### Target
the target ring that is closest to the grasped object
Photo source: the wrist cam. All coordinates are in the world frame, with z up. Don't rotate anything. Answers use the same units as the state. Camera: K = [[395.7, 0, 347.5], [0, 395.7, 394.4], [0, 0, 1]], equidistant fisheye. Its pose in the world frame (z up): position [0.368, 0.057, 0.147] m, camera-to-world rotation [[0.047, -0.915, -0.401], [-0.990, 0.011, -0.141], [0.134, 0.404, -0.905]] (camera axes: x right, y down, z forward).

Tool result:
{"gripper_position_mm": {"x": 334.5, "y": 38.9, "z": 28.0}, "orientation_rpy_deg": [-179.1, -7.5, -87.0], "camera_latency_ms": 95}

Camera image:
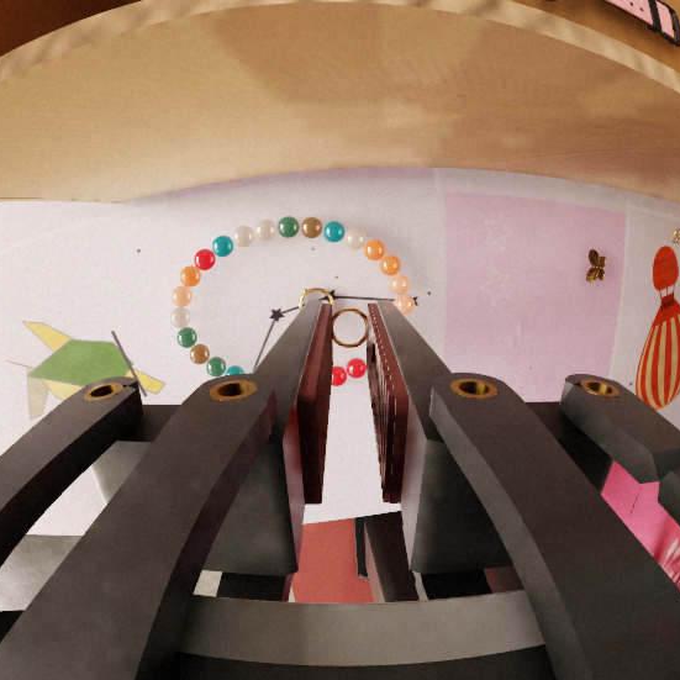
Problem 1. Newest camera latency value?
95 ms
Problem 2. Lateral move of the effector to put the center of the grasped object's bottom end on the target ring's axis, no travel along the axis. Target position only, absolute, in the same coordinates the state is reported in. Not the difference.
{"x": 337.8, "y": 48.8, "z": 28.0}
